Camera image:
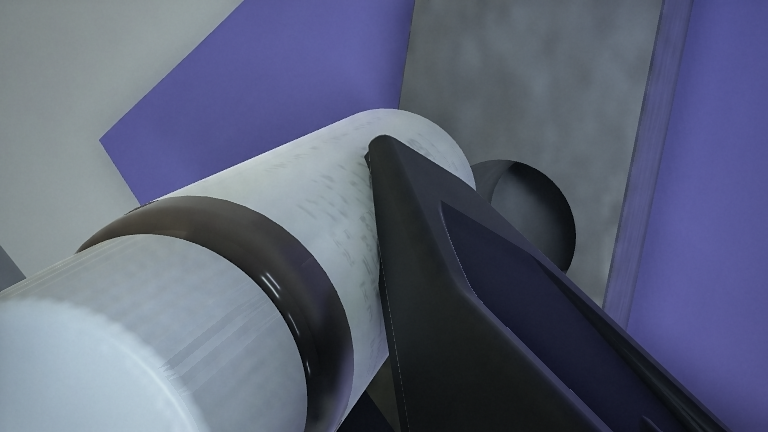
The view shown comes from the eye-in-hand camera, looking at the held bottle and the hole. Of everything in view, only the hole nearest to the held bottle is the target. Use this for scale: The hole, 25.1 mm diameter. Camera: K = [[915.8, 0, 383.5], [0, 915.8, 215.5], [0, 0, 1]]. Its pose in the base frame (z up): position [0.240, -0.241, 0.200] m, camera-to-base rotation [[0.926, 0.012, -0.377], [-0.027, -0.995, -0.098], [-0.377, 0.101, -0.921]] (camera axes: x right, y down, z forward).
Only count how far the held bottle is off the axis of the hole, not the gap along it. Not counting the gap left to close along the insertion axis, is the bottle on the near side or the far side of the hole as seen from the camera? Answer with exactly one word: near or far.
far
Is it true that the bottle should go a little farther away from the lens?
No
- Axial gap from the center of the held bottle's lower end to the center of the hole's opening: 32.4 mm
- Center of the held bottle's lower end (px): x=393, y=193
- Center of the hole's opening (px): x=500, y=234
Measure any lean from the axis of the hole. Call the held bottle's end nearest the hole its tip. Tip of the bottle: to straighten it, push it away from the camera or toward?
Toward
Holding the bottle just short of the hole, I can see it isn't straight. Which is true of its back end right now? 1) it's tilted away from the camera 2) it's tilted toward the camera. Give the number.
2
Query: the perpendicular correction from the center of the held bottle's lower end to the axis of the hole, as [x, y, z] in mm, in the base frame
[6.2, -9.4, 0.0]
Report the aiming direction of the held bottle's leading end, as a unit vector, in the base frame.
[-0.11, 0.13, -0.99]
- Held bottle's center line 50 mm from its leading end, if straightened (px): x=180, y=239
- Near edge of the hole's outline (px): x=572, y=212
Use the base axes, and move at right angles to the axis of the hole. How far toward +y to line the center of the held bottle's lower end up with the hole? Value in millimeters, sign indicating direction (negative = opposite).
-9.4
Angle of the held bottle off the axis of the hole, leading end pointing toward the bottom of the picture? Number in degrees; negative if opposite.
-9
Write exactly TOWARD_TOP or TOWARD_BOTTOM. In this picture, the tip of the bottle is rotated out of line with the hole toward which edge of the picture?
TOWARD_TOP
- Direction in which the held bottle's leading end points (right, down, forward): [0.26, -0.23, 0.94]
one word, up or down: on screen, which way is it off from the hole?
up
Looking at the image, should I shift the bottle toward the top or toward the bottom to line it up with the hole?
Shift it toward the bottom of the image.
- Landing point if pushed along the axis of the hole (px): x=463, y=178
